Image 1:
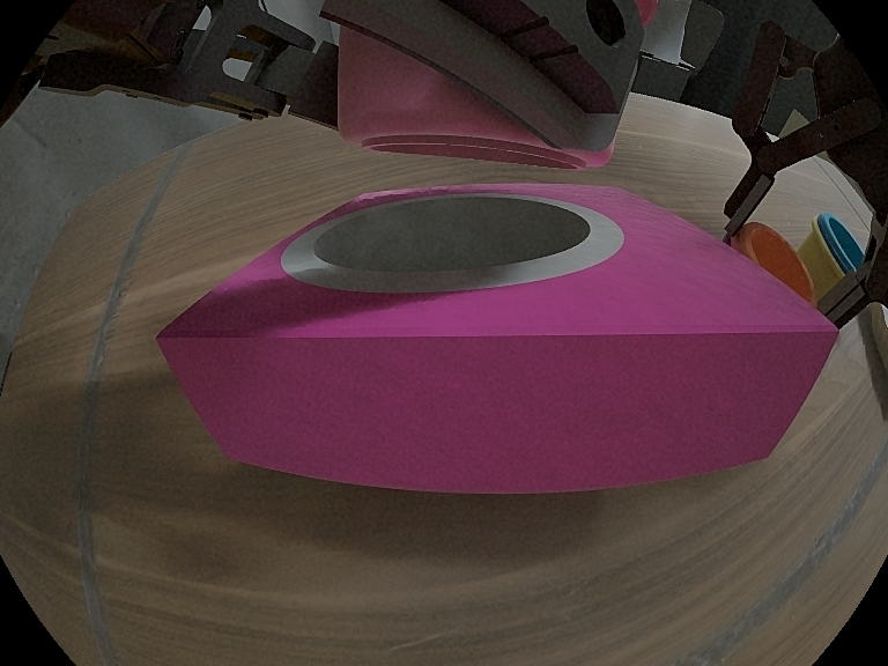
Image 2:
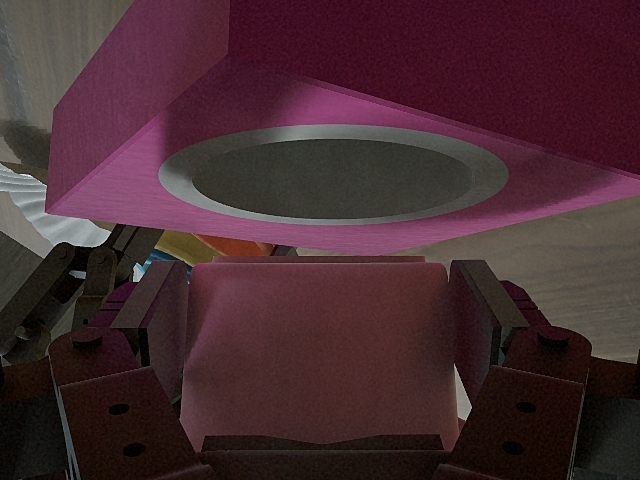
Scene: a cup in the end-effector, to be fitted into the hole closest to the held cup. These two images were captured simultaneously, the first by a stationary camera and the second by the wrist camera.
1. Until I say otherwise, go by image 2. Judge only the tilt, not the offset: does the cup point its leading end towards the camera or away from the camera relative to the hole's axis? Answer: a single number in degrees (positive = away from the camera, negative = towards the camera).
-10
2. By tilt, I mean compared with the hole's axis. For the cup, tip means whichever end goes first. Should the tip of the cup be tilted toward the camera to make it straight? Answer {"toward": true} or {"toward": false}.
{"toward": false}
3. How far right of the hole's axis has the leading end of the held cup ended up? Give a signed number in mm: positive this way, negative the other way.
-3.1
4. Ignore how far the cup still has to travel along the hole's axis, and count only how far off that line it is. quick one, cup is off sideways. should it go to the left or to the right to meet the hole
to the right
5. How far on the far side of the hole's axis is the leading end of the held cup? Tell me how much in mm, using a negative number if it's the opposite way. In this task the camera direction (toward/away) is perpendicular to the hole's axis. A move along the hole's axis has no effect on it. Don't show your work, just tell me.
5.4
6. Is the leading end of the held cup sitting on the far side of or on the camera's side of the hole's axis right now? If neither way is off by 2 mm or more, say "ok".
Far side
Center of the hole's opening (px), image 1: x=450, y=220
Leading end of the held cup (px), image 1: x=473, y=154
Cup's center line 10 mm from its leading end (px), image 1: x=477, y=111
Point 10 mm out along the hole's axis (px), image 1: x=446, y=177
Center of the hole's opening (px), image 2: x=332, y=187
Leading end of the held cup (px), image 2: x=319, y=256
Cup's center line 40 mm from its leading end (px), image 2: x=319, y=431
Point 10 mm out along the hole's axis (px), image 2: x=332, y=230
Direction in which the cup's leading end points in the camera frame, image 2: [0.00, -1.00, 0.03]
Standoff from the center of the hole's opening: 14.9 mm
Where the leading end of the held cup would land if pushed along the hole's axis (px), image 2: x=319, y=193
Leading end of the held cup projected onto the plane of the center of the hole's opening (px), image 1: x=477, y=218
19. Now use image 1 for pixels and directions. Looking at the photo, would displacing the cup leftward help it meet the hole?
Yes
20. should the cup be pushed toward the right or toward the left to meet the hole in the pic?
toward the left
